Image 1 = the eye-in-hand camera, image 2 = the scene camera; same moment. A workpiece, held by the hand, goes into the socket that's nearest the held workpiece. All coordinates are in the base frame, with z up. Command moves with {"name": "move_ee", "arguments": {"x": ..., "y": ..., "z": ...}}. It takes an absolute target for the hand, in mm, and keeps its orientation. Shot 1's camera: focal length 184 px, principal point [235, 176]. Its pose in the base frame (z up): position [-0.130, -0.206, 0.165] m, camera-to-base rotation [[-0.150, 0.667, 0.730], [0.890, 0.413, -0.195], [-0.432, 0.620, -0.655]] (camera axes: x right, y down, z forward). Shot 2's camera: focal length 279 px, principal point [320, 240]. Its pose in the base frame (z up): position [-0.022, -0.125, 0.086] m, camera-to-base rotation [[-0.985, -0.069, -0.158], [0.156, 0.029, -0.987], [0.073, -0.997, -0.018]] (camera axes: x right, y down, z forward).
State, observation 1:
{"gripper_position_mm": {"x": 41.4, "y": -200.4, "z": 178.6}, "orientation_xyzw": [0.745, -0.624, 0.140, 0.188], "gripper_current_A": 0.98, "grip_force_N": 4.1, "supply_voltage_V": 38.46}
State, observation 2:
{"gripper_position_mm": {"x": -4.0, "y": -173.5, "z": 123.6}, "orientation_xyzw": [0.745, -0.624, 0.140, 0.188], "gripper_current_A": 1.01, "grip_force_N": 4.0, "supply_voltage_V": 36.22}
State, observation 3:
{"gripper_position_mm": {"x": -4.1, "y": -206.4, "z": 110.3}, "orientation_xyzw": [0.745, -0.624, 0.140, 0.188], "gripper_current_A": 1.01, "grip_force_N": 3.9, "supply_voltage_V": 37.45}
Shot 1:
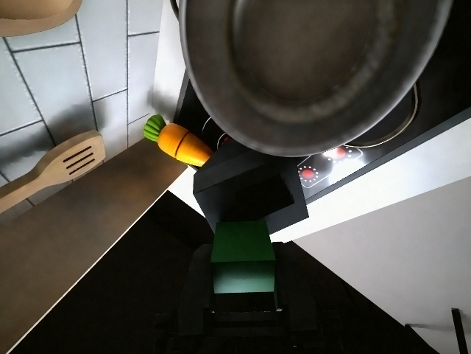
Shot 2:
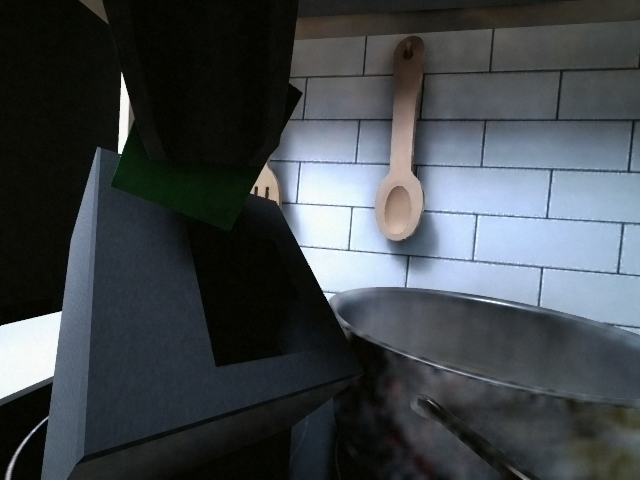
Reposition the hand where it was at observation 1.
{"name": "move_ee", "arguments": {"x": 41.4, "y": -200.4, "z": 178.6}}

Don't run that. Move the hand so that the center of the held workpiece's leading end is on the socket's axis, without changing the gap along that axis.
{"name": "move_ee", "arguments": {"x": -28.9, "y": -197.3, "z": 88.7}}

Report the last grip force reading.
3.9 N
